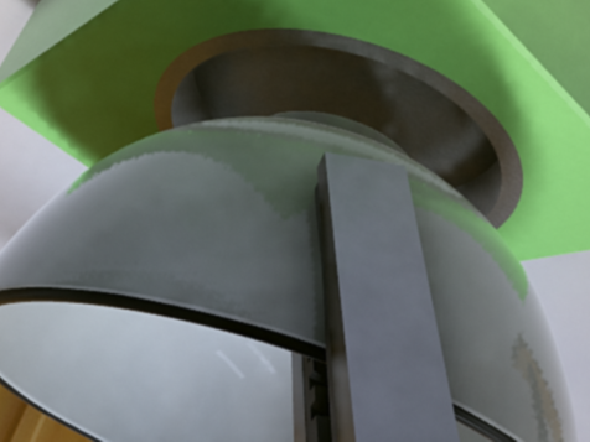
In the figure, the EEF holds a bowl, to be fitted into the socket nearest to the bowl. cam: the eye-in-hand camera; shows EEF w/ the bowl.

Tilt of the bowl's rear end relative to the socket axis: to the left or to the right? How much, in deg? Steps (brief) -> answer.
Leading end at (329, 166)
50 mm back along its center line: (266, 378)
If it were straight, that would be at (265, 377)
The difference has a component of 1.2 px to the right
At about 5.25 px/mm, that's 1.2 / 5.25 = 0.2 mm
Its rear end leans asin(0.2 / 50) = 0° that way
=> 0 degrees
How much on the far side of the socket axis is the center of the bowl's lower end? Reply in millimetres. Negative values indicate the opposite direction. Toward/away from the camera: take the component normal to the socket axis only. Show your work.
Leading end at (329, 166), socket at (328, 159)
Gap along the axis ≈ 1.7 mm
Pushed straight in, it lands at (331, 160)
Its miss has a component of 0.3 px further from the camera
Scale that way ≈ 2.41 px/mm
Offset = 0.3 / 2.41 = 0.1 mm
=> 0.1
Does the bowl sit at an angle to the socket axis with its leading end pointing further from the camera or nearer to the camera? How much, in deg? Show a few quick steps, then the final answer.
If it were straight, the bowl would be seen about 58° from end-on
It's seen about 58° from end-on
Its rear end leans 58 - 58 = 0°
=> 0 degrees
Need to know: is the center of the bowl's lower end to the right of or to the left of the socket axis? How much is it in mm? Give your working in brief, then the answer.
Leading end at (329, 166), socket at (328, 159)
Gap along the axis ≈ 1.7 mm
Pushed straight in, it lands at (331, 160)
Its miss has a component of 2.5 px to the right
Scale that way ≈ 4.48 px/mm
Offset = 2.5 / 4.48 = 0.6 mm
=> Right, 0.6 mm
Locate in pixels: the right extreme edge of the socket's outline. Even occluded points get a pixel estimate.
(492, 208)
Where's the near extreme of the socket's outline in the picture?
(360, 55)
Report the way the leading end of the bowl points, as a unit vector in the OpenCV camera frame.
[0.29, -0.80, 0.53]
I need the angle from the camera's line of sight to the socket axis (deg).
57 degrees
